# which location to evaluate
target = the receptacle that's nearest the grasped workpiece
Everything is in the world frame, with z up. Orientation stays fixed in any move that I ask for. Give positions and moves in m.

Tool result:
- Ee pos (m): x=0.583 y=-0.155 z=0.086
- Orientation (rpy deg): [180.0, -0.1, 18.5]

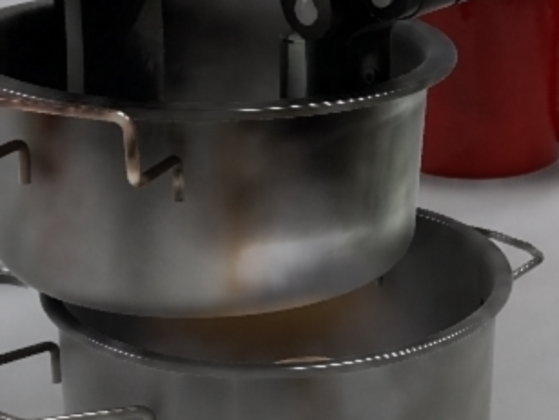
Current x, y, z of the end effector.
x=0.583 y=-0.155 z=0.086
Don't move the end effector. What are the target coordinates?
x=0.583 y=-0.155 z=0.086
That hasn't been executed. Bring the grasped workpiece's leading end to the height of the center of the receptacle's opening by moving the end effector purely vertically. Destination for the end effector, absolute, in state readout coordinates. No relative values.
x=0.583 y=-0.155 z=0.084
